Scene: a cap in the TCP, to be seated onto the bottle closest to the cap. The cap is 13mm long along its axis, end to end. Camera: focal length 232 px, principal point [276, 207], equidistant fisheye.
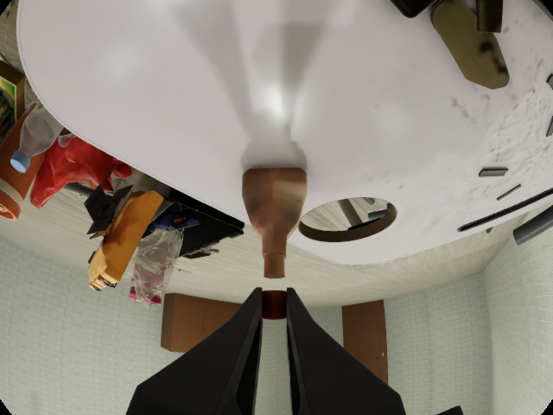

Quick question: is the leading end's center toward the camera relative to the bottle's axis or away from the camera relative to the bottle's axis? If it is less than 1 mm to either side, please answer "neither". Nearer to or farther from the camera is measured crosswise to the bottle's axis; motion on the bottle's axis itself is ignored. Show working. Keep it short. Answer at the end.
Leading end at [274, 290], bottle at [274, 276]
Gap along the axis ≈ 4.9 mm
Pushed straight on, it lands at [274, 280]
Its miss has a component of 4.3 px away from the camera
Scale that way ≈ 0.44 px/mm
Offset = 4.3 / 0.44 = 9.8 mm
Answer: away

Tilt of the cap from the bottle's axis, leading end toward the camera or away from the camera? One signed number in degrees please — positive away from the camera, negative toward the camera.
-12

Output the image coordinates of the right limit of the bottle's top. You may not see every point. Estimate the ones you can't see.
[285, 276]

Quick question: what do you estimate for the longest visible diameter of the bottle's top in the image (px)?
21 px

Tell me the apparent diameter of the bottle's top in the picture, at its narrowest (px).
4 px

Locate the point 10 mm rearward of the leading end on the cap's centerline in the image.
[274, 311]

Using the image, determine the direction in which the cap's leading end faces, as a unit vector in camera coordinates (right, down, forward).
[0.00, -0.95, 0.31]
